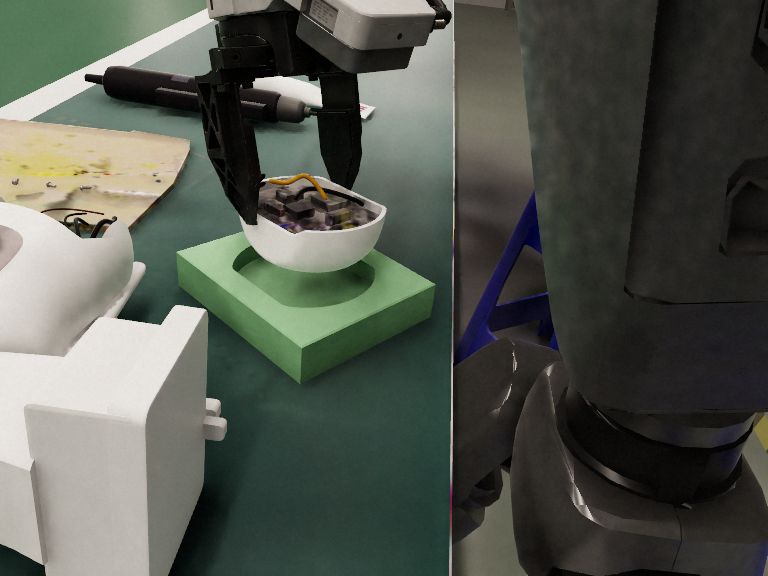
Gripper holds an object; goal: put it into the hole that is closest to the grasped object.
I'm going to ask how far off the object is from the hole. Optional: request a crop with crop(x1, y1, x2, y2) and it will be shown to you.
crop(140, 80, 430, 370)
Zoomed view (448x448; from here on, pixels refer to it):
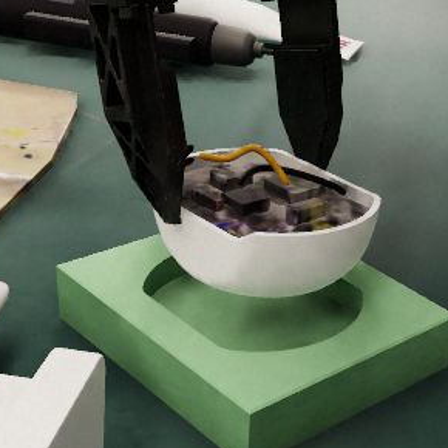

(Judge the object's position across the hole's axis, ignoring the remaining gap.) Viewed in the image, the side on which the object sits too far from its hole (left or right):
Right

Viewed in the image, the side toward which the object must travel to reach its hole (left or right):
Left

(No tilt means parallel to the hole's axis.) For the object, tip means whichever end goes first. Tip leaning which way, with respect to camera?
Toward the camera.

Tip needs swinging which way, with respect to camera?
Away from the camera.

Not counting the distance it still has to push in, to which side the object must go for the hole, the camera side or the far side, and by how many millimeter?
To the camera side, 4 mm.

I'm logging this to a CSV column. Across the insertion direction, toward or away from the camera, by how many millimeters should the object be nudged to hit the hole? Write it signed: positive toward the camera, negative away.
4

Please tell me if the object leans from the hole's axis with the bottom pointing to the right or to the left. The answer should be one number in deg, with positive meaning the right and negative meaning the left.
0

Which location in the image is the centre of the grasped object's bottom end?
(262, 259)

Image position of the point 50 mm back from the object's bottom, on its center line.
(270, 130)

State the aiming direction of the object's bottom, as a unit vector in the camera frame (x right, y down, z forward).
[-0.10, 0.87, 0.48]

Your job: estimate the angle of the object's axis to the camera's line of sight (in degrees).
64°

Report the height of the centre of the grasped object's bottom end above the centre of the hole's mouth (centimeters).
1.1 cm

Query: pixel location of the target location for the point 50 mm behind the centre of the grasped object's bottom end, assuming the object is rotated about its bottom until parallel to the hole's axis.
(268, 132)

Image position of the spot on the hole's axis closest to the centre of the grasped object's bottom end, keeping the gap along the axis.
(255, 264)

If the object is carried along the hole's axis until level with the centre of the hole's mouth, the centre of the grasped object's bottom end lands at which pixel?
(261, 285)
